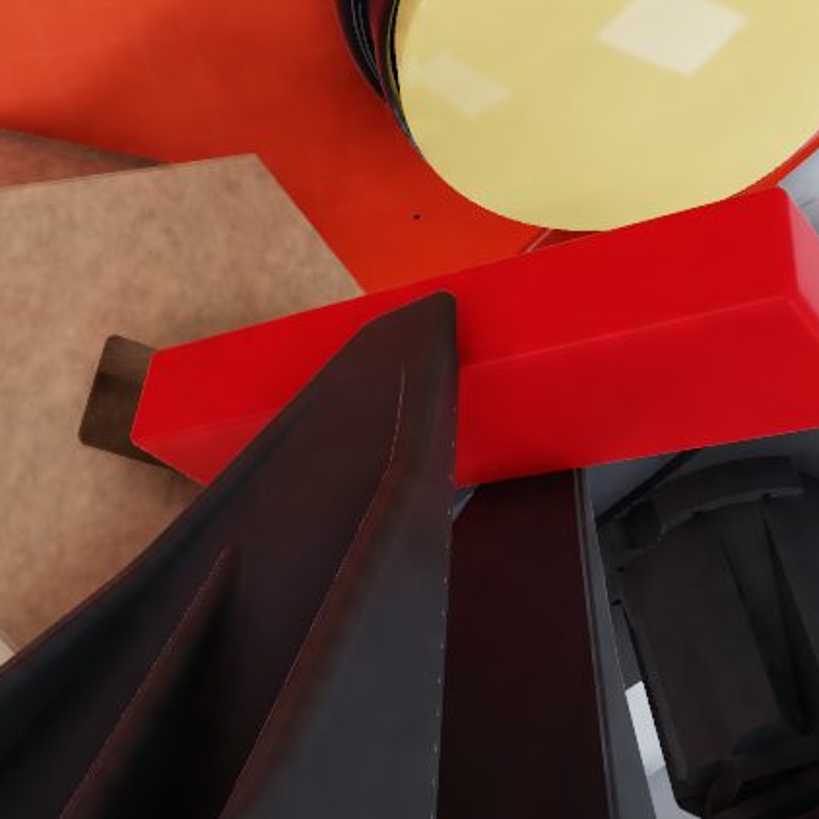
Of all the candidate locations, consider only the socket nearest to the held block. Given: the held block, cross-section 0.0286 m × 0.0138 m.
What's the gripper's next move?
Tilt the held block's tail end 2° down in the image and 20° towards the camera, pivoting on its leading end. Twist it 6° counterclockwise, as seen from its tail end. Shift the held block 3 mm up in the image. Then guide it straight in.

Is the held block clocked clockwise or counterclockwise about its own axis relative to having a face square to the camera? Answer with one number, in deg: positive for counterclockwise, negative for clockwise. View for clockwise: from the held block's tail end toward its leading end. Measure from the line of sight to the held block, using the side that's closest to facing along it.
-32

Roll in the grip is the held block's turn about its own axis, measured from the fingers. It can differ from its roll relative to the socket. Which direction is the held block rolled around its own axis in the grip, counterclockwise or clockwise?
counterclockwise

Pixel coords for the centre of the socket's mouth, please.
(187, 416)

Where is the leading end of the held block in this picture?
(207, 438)

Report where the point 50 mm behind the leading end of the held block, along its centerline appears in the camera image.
(512, 372)

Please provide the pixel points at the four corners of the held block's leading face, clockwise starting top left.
(149, 348), (279, 433), (261, 523), (123, 442)

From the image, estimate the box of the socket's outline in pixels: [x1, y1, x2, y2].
[75, 331, 286, 497]

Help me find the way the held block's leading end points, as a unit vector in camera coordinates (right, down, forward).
[-0.83, 0.29, 0.48]

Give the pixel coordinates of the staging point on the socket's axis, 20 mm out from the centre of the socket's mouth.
(256, 404)

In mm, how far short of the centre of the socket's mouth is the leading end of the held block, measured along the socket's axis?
5 mm

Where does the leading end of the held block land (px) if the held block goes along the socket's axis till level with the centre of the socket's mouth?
(189, 440)
